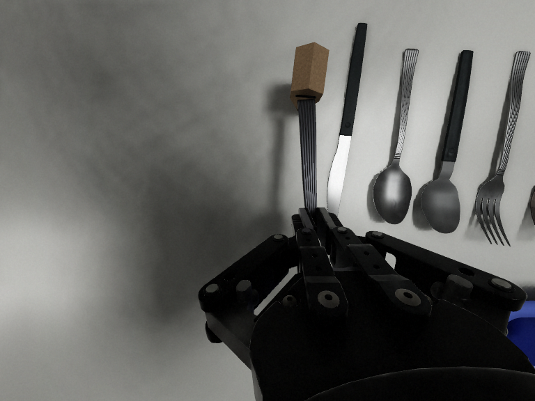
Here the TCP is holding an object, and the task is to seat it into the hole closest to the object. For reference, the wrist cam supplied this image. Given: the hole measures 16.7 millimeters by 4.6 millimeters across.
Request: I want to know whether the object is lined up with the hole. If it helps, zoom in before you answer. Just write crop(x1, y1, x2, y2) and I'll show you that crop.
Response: crop(250, 80, 350, 180)
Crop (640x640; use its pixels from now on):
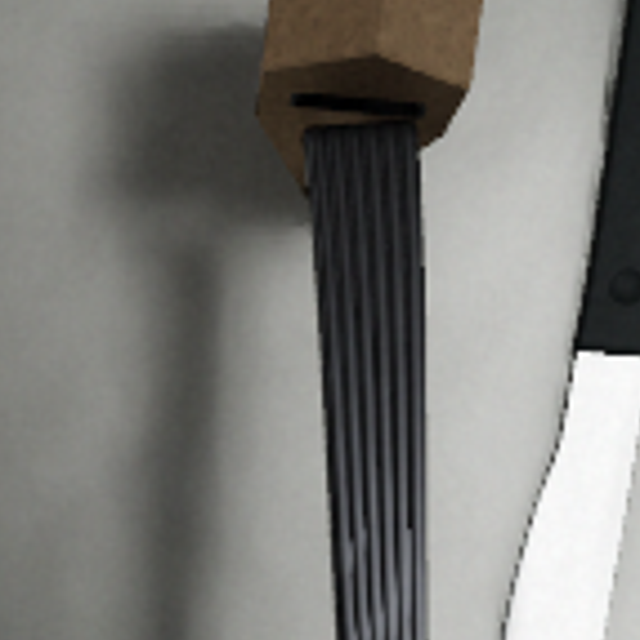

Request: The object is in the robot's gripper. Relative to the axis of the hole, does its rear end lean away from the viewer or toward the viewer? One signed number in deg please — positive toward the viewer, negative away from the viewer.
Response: 9

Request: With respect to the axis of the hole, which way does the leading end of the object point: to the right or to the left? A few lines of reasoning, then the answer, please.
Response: Leading end at (358, 122)
50 mm back along its center line: (374, 485)
If it were straight, that would be at (311, 495)
The difference has a component of 59.4 px to the right
At about 7.45 px/mm, that's 59.4 / 7.45 = 8.0 mm
Its rear end leans asin(8.0 / 50) = 9° that way, so its leading end points to the left
Answer: left
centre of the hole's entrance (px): (357, 105)
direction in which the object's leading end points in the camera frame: [-0.03, -1.00, 0.06]
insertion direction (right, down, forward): [0.11, -0.99, -0.11]
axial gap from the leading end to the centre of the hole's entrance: 2.4 mm
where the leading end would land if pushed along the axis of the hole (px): (361, 104)
